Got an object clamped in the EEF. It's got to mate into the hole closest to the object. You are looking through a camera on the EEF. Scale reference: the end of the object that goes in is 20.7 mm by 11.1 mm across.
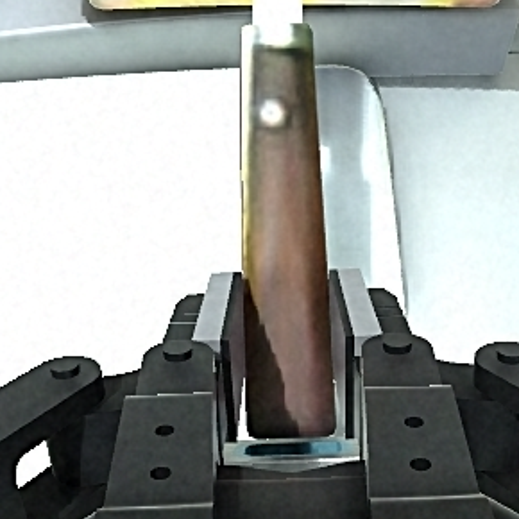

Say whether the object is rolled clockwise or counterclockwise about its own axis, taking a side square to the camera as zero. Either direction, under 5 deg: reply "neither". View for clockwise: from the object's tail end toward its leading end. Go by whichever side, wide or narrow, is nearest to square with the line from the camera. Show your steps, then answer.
Across its leading end, its midline runs from [249, 437] to [334, 434]
Square to the camera, that would run from [249, 437] to [334, 433]
So it's rolled about 1° clockwise
Final answer: neither

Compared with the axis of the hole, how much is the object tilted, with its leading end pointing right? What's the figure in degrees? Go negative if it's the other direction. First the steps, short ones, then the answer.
Leading end at [291, 435]
50 mm back along its center line: [283, 222]
If it were straight, that would be at [282, 222]
The difference has a component of 0.8 px right
At about 4.3 px/mm, that's 0.8 / 4.3 = 0.2 mm
Its tail end leans asin(0.2 / 50) = 0° that way
Final answer: 0

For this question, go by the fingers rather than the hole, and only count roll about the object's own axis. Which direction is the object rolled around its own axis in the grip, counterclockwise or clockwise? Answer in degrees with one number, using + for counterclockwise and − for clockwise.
-1

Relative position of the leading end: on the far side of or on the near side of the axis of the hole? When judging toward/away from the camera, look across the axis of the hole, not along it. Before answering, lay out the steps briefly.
Leading end at [291, 435], hole at [293, 448]
Gap along the axis ≈ 1.4 mm
Pushed straight in, it lands at [292, 441]
Its miss has a component of 6.9 px to the far side
Scale that way ≈ 0.94 px/mm
Offset = 6.9 / 0.94 = 7.3 mm
Final answer: far side
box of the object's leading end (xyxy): [247, 429, 335, 441]
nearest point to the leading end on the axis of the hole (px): [292, 442]
